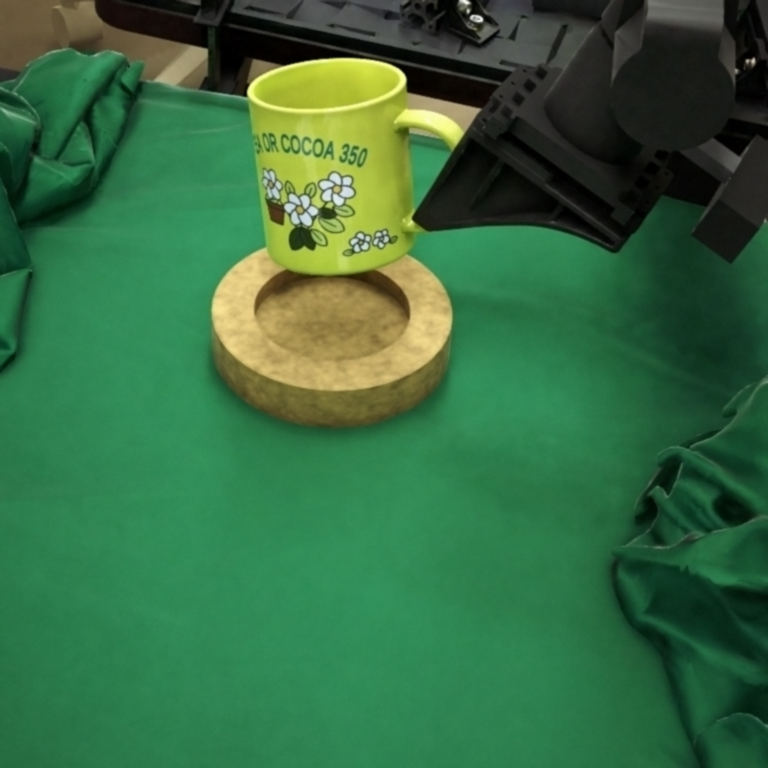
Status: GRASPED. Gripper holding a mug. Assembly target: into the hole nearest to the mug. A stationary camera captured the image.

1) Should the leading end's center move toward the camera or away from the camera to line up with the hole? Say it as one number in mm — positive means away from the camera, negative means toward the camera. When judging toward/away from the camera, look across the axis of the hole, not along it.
+1
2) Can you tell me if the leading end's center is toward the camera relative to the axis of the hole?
Yes
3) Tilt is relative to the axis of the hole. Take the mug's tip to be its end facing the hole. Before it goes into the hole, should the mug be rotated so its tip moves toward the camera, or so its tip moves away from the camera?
It should be rotated so its tip moves away from the camera.
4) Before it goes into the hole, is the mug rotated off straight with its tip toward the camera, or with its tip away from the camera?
It's rotated with its tip toward the camera.
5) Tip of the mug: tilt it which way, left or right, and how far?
7° to the left
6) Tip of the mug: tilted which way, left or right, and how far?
7° to the right
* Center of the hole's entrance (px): x=332, y=309
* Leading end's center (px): x=342, y=246
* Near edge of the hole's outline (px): x=330, y=360
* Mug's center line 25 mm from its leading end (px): x=338, y=204
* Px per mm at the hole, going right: 1.7
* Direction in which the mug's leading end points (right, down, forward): [0.08, 0.89, 0.46]
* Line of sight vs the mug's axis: 67°
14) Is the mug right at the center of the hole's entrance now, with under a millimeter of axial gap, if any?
No
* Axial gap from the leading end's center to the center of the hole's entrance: 47 mm
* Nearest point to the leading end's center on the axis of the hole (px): x=334, y=244
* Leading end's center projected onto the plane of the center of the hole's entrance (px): x=339, y=311
